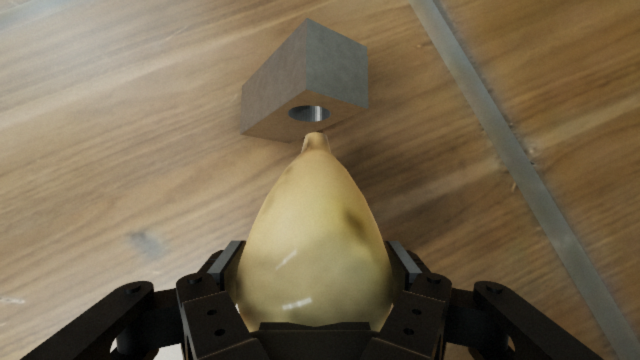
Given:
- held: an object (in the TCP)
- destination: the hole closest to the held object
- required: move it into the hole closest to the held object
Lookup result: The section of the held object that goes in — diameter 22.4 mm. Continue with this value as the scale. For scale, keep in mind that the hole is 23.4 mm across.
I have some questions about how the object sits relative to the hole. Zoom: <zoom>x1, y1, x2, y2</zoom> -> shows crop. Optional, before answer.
<zoom>190, 60, 400, 270</zoom>
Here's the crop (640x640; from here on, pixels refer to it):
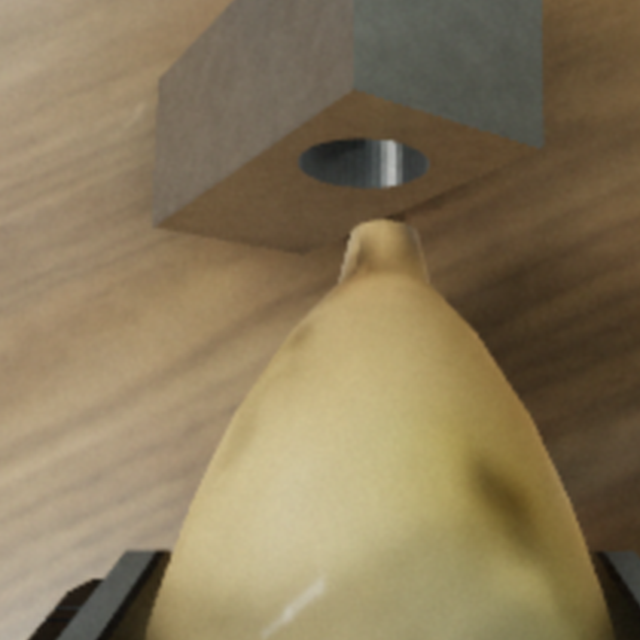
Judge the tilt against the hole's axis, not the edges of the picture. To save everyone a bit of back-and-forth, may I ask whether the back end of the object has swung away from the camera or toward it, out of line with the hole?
Toward
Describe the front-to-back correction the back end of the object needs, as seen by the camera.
Leaning away from the camera
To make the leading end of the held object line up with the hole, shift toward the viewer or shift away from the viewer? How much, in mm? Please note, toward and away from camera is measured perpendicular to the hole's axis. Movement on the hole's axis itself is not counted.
Away, 0.1 mm
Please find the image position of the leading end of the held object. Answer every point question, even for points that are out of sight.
(384, 231)
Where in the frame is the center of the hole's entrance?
(363, 165)
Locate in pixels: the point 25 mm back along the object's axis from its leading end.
(383, 366)
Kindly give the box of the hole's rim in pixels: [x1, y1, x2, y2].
[297, 138, 429, 187]
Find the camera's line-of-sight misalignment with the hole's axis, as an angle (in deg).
69°
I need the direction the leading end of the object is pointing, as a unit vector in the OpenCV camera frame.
[0.00, -0.95, 0.31]
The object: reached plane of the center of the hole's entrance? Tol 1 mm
No
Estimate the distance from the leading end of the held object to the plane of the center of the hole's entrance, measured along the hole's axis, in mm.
12.2 mm
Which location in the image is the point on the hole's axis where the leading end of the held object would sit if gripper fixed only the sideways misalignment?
(362, 231)
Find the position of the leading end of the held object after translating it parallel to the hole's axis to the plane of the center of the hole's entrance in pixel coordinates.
(385, 165)
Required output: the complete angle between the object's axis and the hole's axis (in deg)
9°
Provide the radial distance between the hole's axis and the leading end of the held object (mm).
3.9 mm
